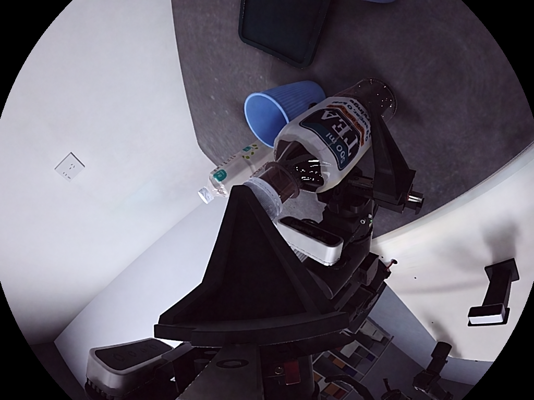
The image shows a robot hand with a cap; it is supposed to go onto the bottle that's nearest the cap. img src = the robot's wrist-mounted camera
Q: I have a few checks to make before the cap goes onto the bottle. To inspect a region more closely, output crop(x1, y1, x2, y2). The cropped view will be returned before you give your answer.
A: crop(220, 140, 320, 240)
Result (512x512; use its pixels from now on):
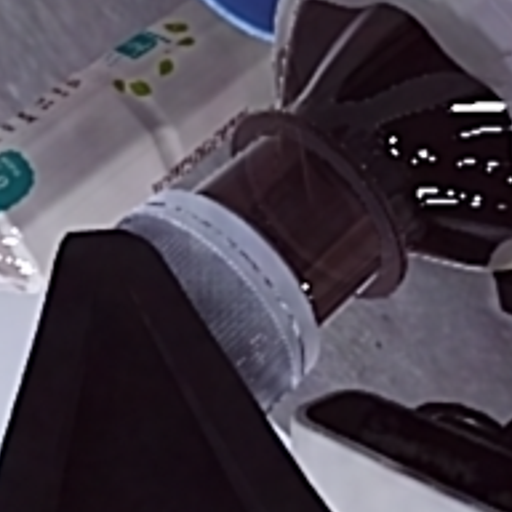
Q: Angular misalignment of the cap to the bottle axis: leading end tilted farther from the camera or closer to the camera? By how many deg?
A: 4° farther
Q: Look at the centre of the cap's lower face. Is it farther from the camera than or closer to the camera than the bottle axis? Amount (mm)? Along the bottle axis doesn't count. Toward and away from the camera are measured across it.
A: 0.1 mm farther
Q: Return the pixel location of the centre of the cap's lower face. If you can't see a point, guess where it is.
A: [229, 284]
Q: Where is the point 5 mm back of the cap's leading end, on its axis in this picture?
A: [203, 308]
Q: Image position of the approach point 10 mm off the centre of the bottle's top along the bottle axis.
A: [189, 318]
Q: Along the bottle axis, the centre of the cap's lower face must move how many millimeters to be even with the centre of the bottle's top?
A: 2.9 mm
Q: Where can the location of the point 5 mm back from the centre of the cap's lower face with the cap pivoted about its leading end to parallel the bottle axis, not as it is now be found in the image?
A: [201, 309]
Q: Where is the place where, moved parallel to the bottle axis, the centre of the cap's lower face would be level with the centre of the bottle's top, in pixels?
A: [244, 271]
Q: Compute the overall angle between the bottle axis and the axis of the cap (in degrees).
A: 4
